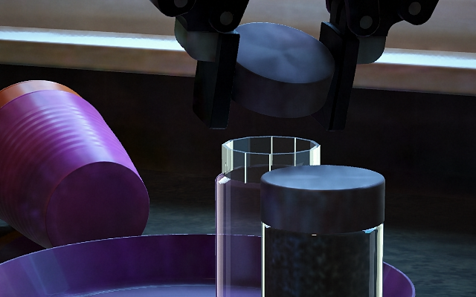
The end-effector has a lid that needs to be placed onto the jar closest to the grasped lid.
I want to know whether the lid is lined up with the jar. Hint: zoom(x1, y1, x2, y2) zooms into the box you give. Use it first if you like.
zoom(160, 10, 360, 210)
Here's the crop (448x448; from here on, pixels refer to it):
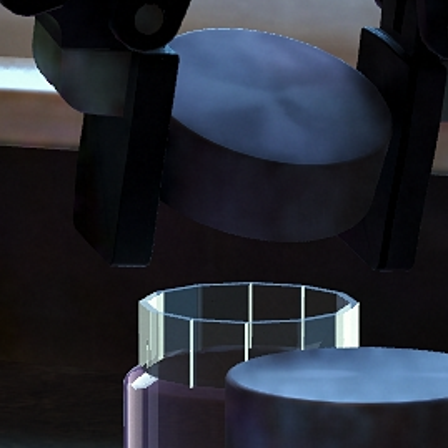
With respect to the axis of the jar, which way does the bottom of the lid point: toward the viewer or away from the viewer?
Away
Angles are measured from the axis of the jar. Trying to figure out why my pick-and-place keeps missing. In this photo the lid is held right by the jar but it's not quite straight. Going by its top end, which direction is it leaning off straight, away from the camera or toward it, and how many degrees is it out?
Toward the camera, 23°
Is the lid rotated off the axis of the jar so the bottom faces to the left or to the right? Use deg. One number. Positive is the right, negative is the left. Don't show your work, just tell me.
-13
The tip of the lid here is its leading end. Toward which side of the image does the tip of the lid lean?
Left
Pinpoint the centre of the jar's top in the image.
(249, 302)
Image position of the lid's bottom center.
(248, 169)
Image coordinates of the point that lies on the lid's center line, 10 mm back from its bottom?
(262, 120)
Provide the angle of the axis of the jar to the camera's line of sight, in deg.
79 deg
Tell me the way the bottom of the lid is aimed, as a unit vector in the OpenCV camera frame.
[-0.21, 0.81, 0.55]
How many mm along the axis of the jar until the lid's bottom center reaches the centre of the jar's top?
23 mm
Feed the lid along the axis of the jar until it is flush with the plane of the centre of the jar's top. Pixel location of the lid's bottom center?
(248, 302)
